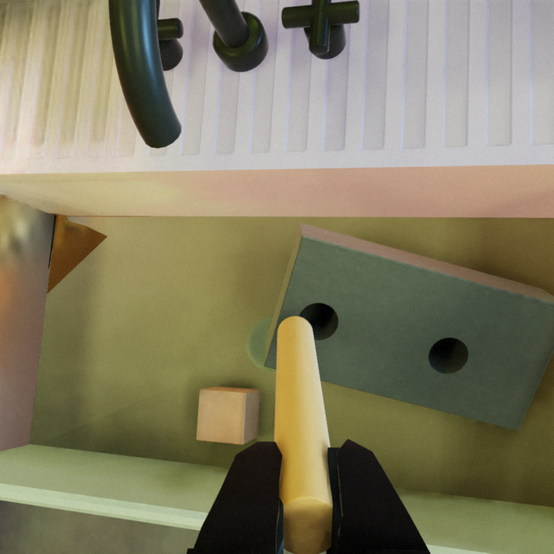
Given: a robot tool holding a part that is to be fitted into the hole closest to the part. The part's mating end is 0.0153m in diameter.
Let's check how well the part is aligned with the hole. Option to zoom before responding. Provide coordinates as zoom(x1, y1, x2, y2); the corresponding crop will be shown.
zoom(200, 250, 360, 410)
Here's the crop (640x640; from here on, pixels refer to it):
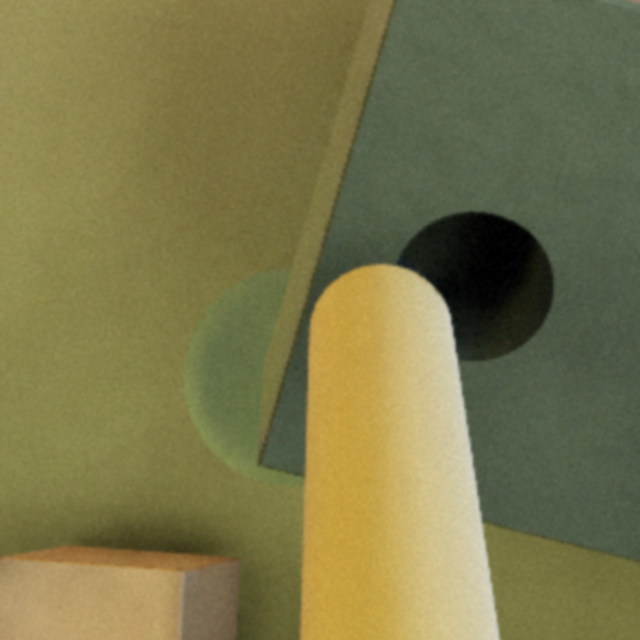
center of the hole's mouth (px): (473, 287)
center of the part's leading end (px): (380, 330)
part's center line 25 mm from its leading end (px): (389, 424)
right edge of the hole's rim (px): (553, 278)
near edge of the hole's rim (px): (464, 211)
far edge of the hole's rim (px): (481, 361)
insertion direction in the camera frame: [0.01, -0.28, 0.96]
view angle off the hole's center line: 21°
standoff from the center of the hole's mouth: 18.2 mm
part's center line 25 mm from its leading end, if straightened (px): (386, 429)
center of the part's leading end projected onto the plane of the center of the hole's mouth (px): (377, 270)

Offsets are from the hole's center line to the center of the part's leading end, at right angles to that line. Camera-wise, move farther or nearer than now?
Farther

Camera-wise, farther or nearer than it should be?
Nearer

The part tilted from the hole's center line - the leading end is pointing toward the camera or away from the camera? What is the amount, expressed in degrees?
1° away

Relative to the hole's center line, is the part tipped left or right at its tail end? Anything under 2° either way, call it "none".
none
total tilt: 1°
